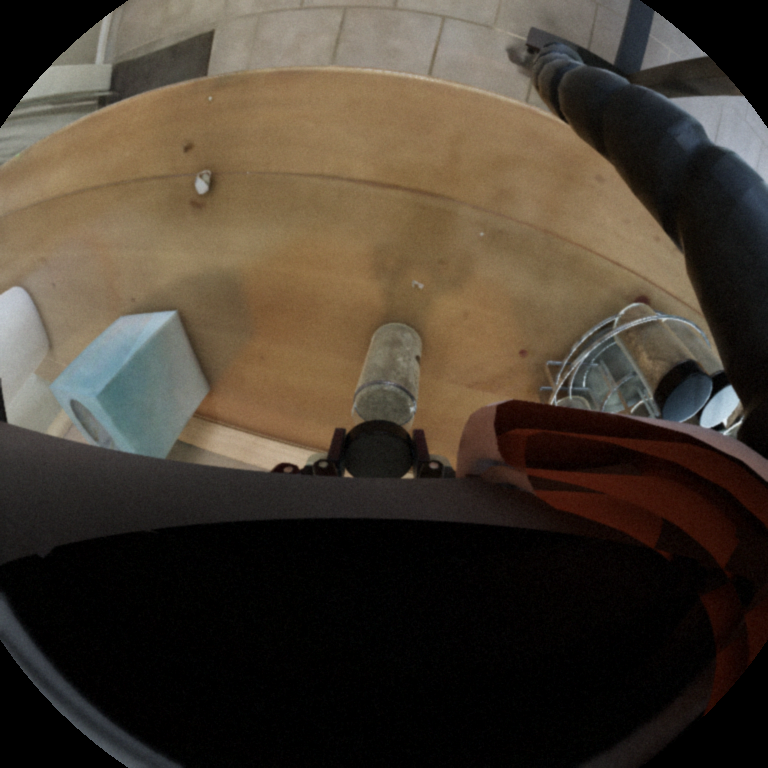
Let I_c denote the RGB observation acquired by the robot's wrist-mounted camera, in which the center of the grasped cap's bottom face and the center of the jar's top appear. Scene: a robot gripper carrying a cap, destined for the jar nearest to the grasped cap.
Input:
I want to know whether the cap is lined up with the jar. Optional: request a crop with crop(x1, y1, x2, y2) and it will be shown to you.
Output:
crop(310, 370, 440, 500)
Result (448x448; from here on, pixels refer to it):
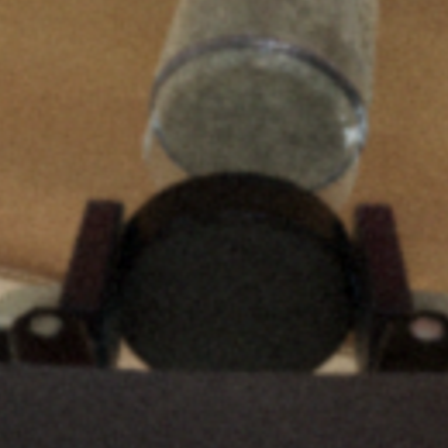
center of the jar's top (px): (248, 166)
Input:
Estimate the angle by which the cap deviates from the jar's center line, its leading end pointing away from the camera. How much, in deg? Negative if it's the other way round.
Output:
13
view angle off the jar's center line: 47°
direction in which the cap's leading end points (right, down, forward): [-0.02, -0.49, 0.87]
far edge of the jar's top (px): (235, 233)
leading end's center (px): (234, 266)
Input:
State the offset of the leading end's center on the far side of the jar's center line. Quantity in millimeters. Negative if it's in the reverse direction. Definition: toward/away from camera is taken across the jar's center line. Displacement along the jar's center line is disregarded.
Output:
12.8
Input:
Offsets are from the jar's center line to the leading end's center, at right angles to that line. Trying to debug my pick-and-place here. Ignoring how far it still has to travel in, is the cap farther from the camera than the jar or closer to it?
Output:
Farther
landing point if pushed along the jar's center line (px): (245, 211)
